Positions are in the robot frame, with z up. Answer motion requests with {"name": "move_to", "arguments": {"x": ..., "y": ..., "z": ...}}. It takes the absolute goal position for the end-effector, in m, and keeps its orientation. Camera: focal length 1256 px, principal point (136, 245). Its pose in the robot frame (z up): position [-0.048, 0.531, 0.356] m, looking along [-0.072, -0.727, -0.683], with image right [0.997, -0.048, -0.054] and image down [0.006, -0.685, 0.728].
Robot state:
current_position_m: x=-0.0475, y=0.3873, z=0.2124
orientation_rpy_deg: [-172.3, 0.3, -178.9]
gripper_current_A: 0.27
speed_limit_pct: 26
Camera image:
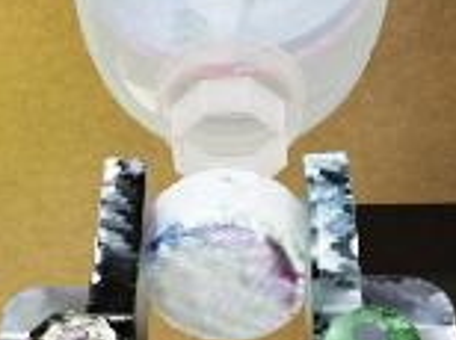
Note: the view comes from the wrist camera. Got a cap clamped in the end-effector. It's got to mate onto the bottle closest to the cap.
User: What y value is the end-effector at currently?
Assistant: 0.3873 m

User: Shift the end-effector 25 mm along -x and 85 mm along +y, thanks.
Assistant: {"name": "move_to", "arguments": {"x": -0.0725, "y": 0.4723, "z": 0.2124}}

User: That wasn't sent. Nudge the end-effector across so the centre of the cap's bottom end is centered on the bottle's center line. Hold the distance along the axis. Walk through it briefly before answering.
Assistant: Now at x=-0.0475, y=0.3873, z=0.2124
Move by x=0.0002, y=-0.0060, z=0.0000
x: -0.0475 + 0.0002 = -0.0473
y: 0.3873 - 0.0060 = 0.3813
z: 0.2124 + 0.0000 = 0.2124
Answer: {"name": "move_to", "arguments": {"x": -0.0473, "y": 0.3813, "z": 0.2124}}
